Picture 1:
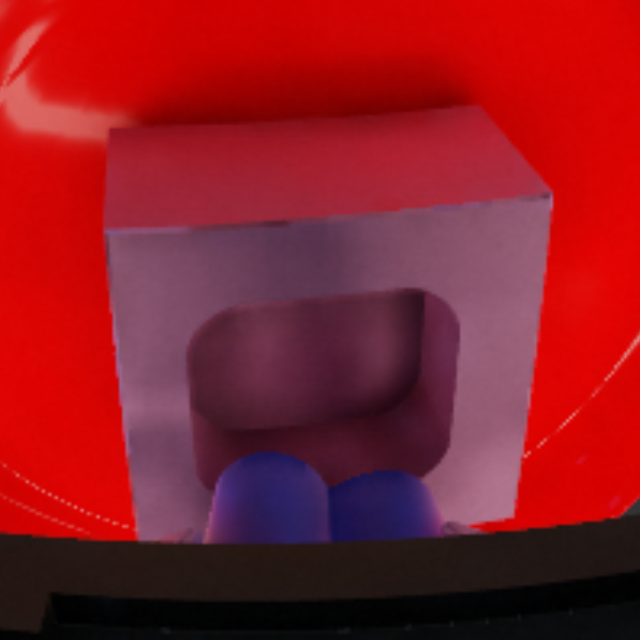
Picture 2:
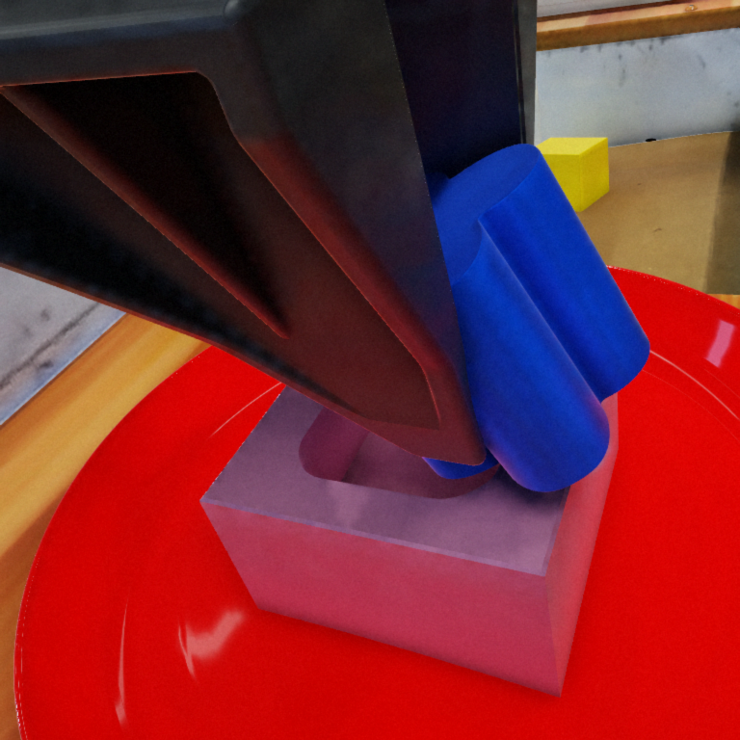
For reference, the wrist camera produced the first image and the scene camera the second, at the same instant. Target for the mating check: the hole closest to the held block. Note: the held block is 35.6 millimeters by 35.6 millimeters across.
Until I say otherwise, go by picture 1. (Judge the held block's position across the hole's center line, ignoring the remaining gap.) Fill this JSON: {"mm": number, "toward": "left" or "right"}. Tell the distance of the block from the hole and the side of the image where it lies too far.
{"mm": 7.5, "toward": "left"}
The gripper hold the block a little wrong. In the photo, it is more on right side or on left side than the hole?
Left side
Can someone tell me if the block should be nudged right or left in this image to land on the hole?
It should be nudged right.
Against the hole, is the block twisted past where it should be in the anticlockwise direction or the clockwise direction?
clockwise
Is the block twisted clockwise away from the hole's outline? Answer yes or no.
Yes
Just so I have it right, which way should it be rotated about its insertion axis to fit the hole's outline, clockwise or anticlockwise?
Anticlockwise
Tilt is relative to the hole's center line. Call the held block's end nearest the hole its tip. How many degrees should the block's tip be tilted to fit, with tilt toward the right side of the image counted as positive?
-4.0°
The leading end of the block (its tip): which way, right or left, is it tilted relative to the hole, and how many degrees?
Right, 4.0°
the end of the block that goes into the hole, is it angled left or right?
right
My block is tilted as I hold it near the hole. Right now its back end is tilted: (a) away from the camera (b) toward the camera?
b
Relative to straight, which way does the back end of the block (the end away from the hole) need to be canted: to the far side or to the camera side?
Far side
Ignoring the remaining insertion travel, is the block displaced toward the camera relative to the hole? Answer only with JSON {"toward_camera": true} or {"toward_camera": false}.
{"toward_camera": false}
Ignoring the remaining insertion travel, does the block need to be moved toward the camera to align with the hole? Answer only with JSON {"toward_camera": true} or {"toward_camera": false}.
{"toward_camera": true}
